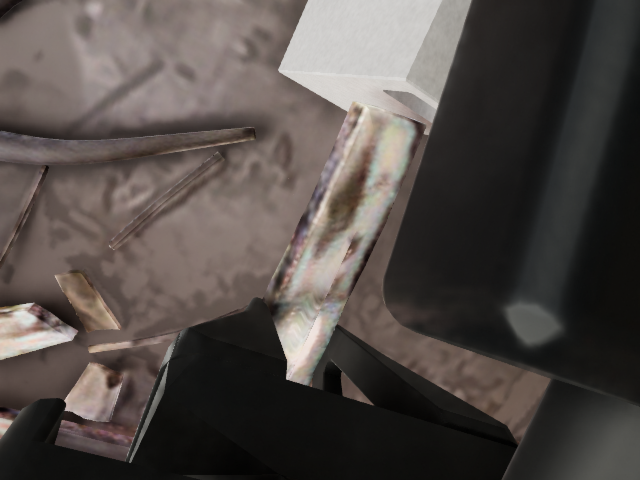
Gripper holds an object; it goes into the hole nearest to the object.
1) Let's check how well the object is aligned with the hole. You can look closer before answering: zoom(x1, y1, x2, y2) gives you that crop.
zoom(220, 0, 610, 390)
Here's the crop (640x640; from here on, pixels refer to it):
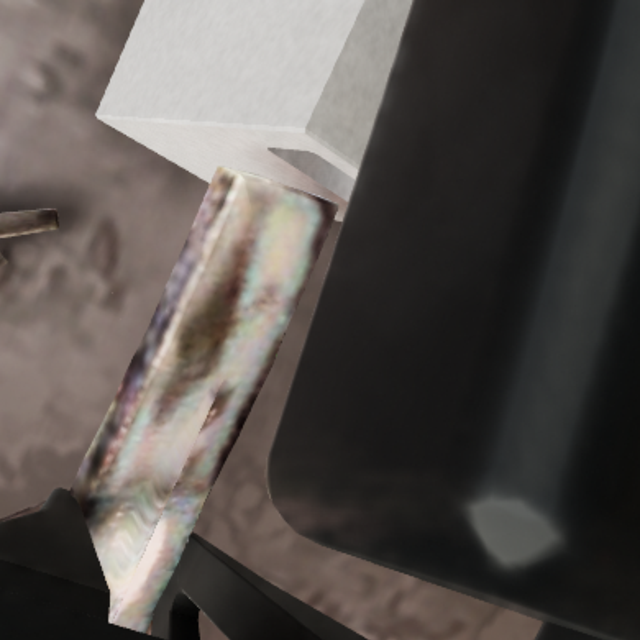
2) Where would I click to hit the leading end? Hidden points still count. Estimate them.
(283,180)
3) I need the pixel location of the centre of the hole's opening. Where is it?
(343,186)
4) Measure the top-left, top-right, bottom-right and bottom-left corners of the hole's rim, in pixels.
(261,146), (314,151), (424,225), (367,214)
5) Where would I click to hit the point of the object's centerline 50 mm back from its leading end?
(172,434)
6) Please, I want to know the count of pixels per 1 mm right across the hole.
6.0
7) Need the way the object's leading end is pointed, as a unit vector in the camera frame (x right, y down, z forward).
[0.37, -0.87, -0.31]
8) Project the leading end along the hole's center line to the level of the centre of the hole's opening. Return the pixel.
(291,163)
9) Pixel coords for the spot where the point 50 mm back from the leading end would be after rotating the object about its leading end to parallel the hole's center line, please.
(160,444)
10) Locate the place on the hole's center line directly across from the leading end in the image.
(335,203)
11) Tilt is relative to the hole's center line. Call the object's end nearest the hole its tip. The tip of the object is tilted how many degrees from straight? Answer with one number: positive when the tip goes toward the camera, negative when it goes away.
+11°
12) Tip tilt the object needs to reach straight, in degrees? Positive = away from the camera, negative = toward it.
+11°
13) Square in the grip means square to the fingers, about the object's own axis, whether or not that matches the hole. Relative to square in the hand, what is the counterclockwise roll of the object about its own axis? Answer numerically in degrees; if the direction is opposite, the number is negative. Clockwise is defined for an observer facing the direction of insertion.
-21
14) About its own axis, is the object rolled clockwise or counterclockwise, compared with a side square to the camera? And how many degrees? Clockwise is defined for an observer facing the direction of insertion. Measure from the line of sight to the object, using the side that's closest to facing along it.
clockwise, 35°
